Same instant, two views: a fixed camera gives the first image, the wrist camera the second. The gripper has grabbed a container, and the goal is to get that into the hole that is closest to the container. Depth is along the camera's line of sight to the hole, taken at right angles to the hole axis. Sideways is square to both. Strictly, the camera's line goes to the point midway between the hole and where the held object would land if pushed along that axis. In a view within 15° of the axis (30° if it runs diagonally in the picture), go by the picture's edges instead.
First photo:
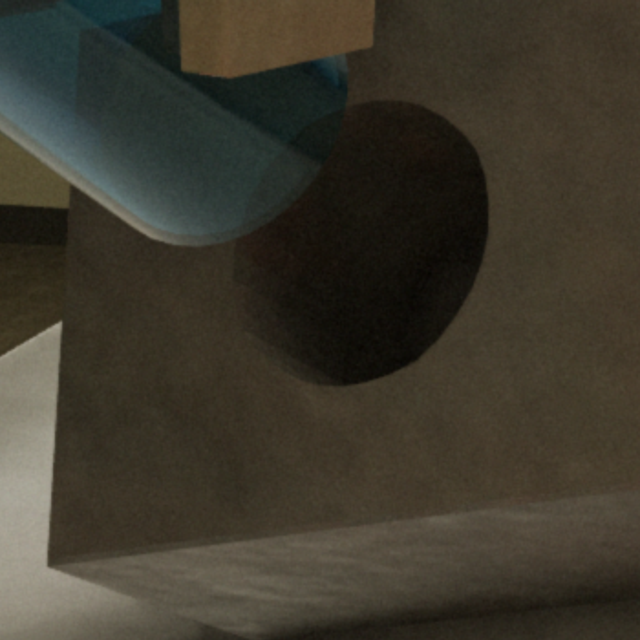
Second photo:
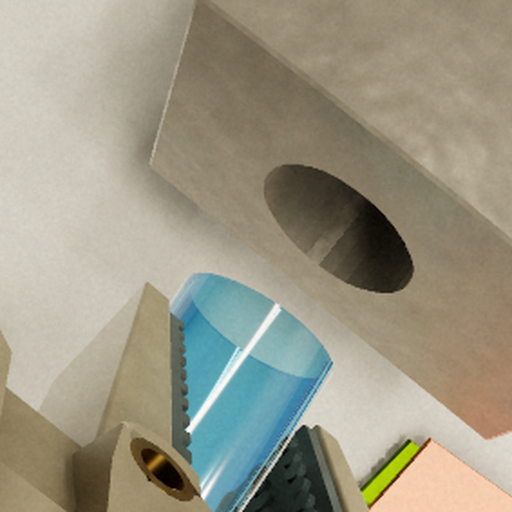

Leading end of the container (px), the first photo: (217, 107)
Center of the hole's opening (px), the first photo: (358, 241)
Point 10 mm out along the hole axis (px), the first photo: (297, 203)
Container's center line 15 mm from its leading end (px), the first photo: (120, 30)
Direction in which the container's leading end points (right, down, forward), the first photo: [0.32, 0.20, 0.92]
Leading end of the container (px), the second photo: (257, 329)
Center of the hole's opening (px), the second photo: (336, 231)
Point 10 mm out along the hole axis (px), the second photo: (300, 276)
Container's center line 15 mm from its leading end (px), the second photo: (200, 412)
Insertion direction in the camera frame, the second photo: [0.63, -0.67, 0.40]
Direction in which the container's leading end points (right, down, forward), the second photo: [0.56, -0.72, 0.41]
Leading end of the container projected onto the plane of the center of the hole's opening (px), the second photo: (343, 222)
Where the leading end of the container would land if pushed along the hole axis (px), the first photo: (359, 202)

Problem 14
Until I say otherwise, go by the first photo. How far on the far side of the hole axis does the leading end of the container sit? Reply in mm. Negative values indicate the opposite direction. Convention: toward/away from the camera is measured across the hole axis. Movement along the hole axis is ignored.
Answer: 2

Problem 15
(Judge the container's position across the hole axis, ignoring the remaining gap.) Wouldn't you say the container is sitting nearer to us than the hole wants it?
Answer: No

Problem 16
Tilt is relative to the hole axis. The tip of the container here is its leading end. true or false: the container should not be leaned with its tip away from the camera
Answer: true

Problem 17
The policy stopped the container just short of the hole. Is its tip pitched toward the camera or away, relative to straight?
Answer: Its tip is pitched away from the camera.

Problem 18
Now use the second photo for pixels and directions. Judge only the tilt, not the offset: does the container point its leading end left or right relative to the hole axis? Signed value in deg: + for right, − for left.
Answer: -5.0

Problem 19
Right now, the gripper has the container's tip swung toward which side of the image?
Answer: Left
